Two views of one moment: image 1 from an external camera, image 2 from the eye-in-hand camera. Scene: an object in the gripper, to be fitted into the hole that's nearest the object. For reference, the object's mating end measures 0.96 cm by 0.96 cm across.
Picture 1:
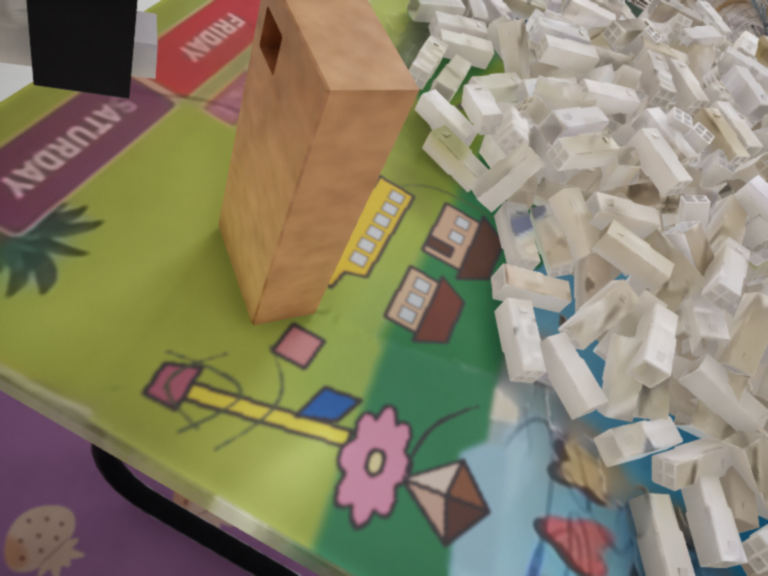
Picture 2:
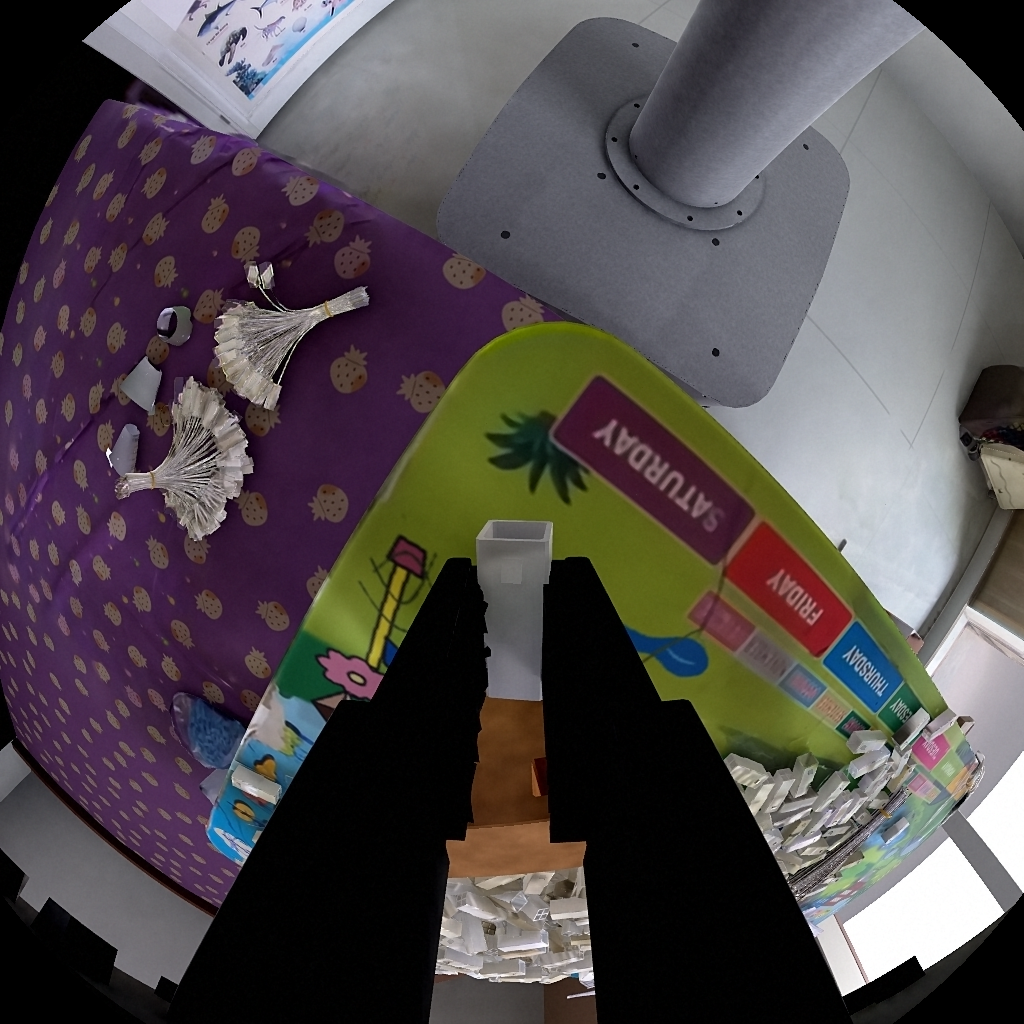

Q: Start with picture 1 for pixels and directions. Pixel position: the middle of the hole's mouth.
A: [270, 41]
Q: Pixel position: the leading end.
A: [155, 46]
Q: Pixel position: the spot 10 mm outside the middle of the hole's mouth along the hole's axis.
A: [224, 39]
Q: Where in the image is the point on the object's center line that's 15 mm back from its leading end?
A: [68, 34]
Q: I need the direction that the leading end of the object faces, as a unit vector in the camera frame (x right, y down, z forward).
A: [0.92, 0.00, 0.39]
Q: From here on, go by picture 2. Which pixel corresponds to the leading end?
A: [517, 682]
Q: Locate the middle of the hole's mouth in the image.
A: [558, 773]
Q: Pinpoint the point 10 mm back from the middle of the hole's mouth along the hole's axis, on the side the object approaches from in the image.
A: [550, 738]
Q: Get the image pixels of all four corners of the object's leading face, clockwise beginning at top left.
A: [495, 665], [546, 669], [542, 701], [485, 697]
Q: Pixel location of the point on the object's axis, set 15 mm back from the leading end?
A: [517, 601]
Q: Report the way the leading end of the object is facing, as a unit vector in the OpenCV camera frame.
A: [0.01, 0.97, 0.25]
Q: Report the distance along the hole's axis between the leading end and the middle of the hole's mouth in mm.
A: 24.2 mm
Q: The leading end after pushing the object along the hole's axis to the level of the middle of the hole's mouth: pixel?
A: [542, 777]
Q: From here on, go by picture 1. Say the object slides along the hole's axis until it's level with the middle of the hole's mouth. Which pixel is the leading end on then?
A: [275, 49]
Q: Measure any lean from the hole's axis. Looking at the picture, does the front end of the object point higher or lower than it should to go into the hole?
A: lower
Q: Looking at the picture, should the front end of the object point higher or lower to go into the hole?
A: higher
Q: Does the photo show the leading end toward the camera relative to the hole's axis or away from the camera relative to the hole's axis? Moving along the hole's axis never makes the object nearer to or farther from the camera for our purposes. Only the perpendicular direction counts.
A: Toward
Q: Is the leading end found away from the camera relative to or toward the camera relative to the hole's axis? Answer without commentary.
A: Toward
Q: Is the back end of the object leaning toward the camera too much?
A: No
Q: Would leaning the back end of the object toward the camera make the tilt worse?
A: No
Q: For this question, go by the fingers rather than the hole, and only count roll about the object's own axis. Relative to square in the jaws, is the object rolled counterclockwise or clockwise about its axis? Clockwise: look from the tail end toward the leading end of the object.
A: Clockwise
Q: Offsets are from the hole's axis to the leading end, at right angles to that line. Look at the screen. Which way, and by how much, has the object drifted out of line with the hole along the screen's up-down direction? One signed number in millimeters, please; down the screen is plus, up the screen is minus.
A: +1.7 mm
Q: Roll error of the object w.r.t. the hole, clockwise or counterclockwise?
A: Clockwise
